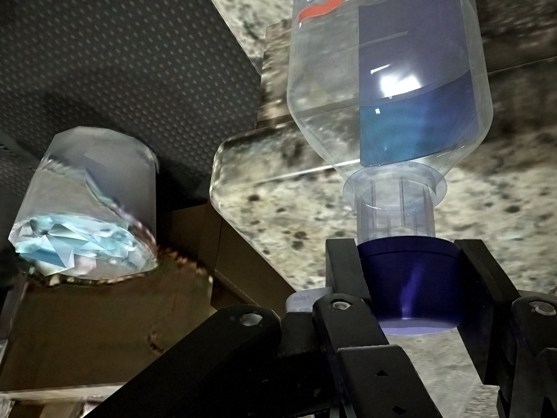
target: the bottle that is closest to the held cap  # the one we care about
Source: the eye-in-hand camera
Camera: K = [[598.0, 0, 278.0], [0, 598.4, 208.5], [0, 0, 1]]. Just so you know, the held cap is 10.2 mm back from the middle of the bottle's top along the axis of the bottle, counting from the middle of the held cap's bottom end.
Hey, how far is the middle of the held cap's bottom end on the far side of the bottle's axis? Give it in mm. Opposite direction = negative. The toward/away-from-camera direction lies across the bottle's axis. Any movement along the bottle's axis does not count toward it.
-14.3

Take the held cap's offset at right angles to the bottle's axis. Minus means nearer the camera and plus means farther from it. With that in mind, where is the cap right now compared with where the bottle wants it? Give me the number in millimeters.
-14.3 mm

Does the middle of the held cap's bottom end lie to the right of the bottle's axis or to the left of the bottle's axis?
right

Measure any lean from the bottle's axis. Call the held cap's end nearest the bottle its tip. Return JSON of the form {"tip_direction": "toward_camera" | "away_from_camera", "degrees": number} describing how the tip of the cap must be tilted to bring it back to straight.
{"tip_direction": "away_from_camera", "degrees": 10}
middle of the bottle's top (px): [396, 244]
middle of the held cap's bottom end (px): [404, 252]
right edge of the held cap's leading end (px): [459, 250]
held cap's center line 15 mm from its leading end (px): [406, 306]
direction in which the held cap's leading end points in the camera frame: [0.03, -0.93, 0.36]
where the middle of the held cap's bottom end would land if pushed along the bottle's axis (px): [402, 220]
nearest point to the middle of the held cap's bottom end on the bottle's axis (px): [398, 274]
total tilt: 10 degrees
